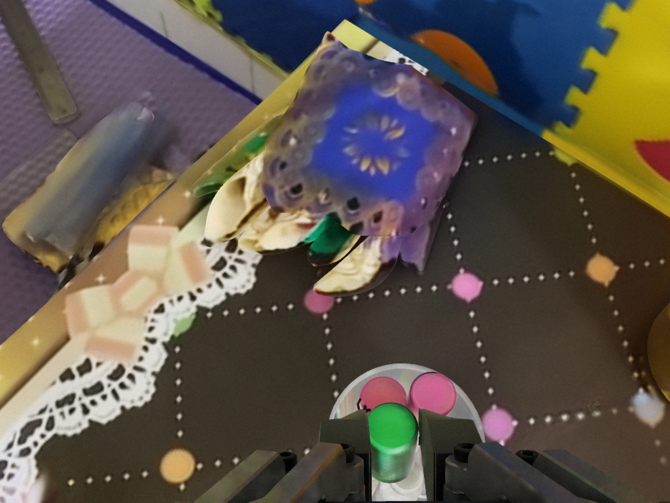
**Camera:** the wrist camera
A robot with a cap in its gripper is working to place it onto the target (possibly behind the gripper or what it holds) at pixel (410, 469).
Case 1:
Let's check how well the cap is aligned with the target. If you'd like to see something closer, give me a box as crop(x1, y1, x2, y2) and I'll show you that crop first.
crop(330, 400, 430, 500)
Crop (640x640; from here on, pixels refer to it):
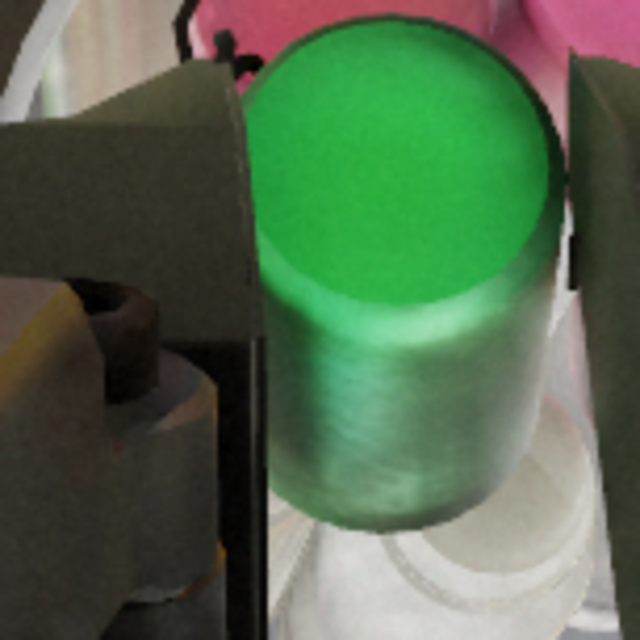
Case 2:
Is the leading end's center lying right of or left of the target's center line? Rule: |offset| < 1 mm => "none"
Left
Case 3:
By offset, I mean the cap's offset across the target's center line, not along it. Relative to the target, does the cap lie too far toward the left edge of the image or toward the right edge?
It lies too far toward the left edge.
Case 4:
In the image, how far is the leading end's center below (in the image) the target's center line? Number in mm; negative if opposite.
0
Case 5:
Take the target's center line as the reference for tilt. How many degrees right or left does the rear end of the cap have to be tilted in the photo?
3° right.
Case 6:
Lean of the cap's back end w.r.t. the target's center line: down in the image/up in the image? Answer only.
Up
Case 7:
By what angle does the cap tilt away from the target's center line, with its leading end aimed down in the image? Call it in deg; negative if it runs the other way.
12
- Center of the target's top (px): [514, 446]
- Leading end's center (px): [379, 376]
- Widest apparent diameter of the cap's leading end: 325 px
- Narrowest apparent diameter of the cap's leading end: 303 px
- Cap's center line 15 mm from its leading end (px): [388, 242]
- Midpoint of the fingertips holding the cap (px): [382, 112]
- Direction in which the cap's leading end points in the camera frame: [0.03, 0.64, 0.77]
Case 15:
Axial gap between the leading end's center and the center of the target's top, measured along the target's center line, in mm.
Hard to tell when looking along the axis: about 11 to 39 mm. A side view would settle it.
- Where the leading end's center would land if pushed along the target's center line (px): [349, 444]
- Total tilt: 13°
